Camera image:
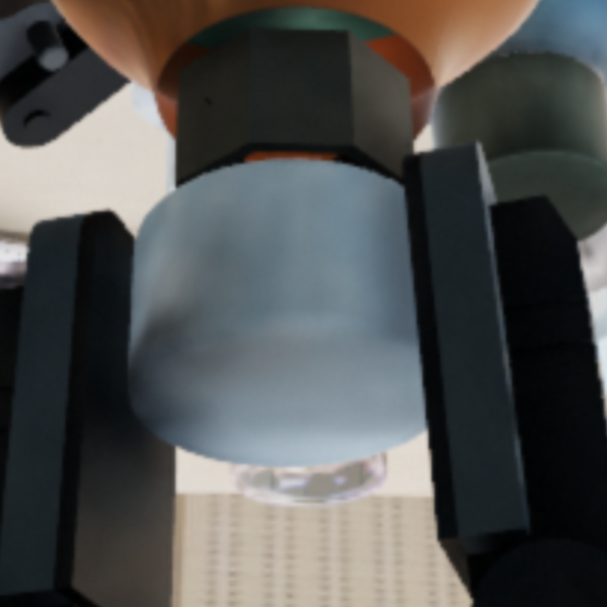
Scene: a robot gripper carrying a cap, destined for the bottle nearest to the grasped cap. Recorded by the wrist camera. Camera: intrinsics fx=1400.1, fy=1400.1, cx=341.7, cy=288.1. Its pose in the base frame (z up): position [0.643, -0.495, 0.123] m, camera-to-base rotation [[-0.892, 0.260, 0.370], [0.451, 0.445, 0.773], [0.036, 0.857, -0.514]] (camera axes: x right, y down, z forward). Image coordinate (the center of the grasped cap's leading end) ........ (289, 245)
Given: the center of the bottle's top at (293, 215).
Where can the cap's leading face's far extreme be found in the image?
(290, 321)
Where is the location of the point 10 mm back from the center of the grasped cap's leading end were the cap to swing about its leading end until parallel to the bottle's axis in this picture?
(290, 336)
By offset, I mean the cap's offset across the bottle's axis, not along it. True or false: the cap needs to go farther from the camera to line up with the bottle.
False
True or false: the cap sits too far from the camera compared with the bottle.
True
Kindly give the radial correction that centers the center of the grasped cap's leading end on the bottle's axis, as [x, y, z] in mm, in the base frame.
[-1.6, -1.8, 0.0]
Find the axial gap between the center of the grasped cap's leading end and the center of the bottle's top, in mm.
2
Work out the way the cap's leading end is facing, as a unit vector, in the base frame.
[0.01, 0.00, -1.00]
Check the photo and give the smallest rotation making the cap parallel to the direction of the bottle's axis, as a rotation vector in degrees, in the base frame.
[0, 0, 0]
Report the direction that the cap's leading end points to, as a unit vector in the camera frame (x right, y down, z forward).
[-0.04, -0.85, 0.52]
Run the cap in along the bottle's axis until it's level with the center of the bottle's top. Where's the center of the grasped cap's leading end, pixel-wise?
(288, 228)
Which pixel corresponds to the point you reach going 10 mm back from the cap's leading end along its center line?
(291, 335)
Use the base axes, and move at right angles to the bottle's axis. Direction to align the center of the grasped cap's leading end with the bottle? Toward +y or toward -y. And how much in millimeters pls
2 mm -y
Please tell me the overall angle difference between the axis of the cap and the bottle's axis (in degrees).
0
